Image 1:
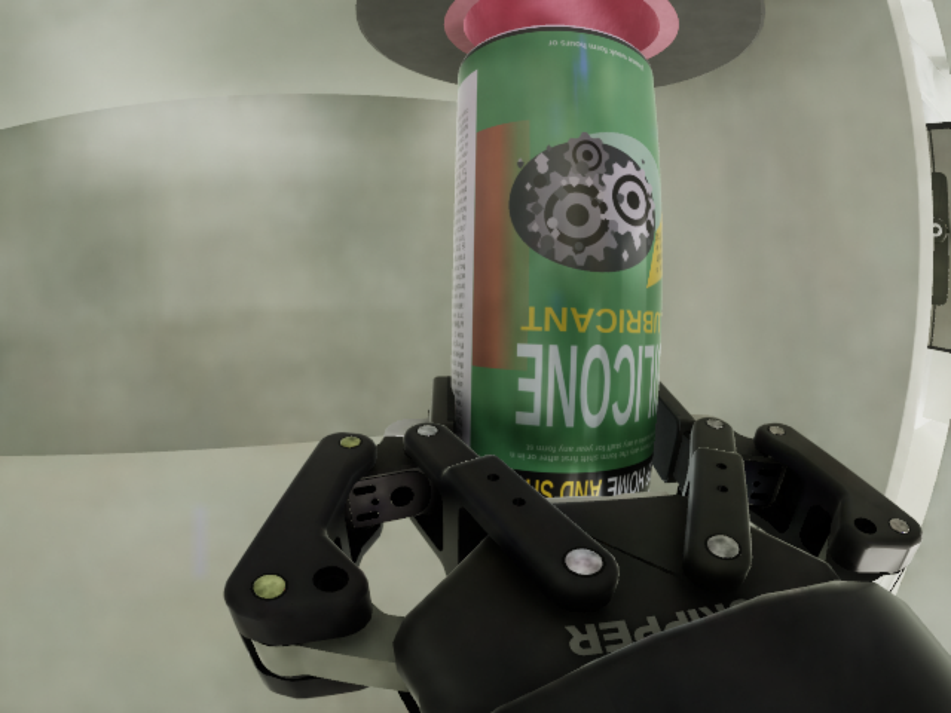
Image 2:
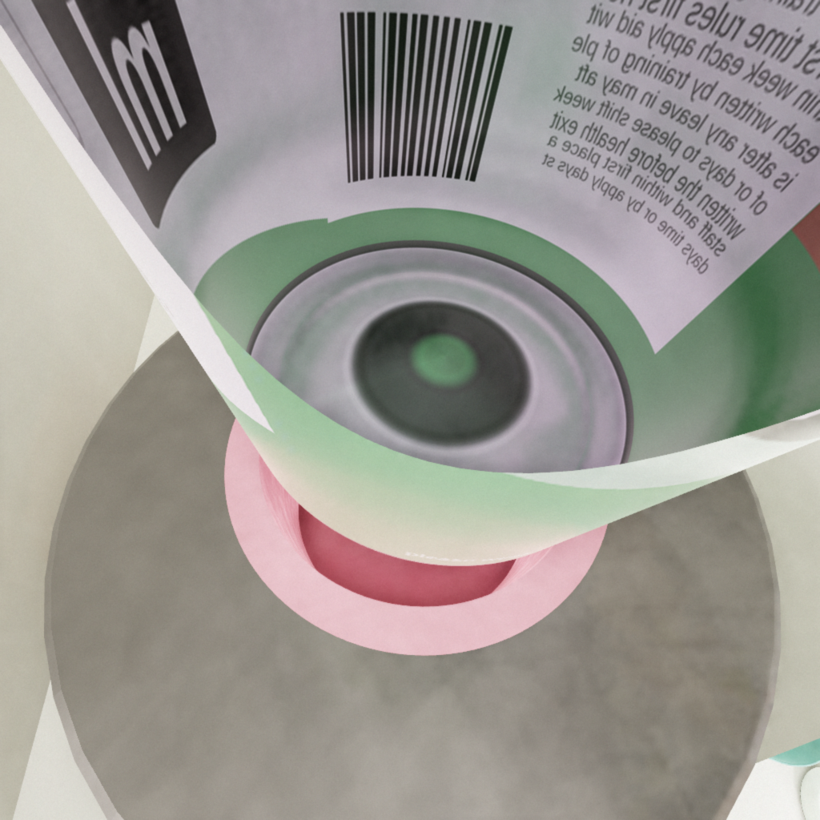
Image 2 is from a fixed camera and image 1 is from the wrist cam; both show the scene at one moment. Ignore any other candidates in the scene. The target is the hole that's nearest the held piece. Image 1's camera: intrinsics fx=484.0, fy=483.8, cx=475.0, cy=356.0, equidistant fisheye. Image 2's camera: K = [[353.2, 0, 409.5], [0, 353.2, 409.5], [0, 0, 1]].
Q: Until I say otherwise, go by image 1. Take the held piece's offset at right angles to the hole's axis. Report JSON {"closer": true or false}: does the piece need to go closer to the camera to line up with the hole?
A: {"closer": false}

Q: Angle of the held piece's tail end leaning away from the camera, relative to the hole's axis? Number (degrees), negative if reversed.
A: -6
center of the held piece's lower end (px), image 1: [555, 72]
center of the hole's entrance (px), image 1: [561, 29]
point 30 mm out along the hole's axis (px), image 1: [565, 105]
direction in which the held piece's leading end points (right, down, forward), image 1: [0.02, -1.00, -0.08]
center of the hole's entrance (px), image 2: [420, 429]
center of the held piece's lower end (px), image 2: [440, 372]
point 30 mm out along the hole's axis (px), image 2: [432, 326]
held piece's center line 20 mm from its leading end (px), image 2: [466, 283]
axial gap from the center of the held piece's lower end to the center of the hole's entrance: 17.8 mm
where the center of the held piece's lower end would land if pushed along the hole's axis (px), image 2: [432, 424]
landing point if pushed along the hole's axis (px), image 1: [553, 29]
